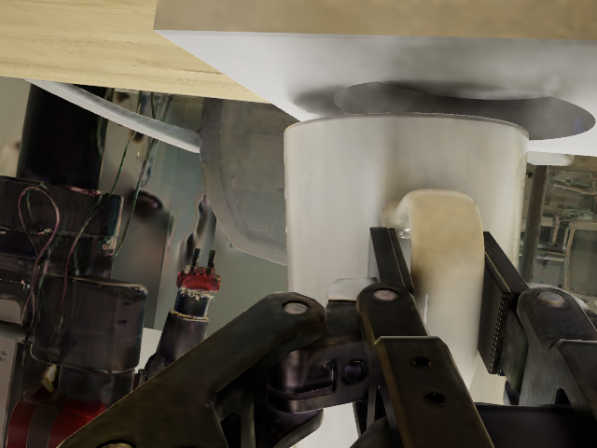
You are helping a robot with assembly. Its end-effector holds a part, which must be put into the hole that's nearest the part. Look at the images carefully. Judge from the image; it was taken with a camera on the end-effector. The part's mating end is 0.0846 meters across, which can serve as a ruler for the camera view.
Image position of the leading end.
(402, 133)
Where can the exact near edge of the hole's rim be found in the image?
(469, 82)
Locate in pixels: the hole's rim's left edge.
(333, 102)
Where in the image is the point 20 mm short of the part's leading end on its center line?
(400, 190)
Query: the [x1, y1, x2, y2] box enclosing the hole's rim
[333, 79, 595, 140]
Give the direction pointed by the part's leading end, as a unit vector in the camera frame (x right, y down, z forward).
[0.03, -1.00, 0.01]
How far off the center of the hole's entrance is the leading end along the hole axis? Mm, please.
7 mm
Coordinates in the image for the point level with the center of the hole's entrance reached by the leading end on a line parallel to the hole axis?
(405, 113)
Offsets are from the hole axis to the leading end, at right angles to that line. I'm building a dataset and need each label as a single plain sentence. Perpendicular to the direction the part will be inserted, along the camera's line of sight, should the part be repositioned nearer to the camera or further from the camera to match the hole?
It should be repositioned nearer to the camera.
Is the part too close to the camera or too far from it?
Too far
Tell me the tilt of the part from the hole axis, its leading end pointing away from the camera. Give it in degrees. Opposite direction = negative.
-1
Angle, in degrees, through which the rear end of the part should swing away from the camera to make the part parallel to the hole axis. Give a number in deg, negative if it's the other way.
-1
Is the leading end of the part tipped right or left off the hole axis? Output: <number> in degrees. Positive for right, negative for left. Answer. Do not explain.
-6
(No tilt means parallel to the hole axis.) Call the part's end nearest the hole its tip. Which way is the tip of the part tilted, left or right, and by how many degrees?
Left, 6 degrees
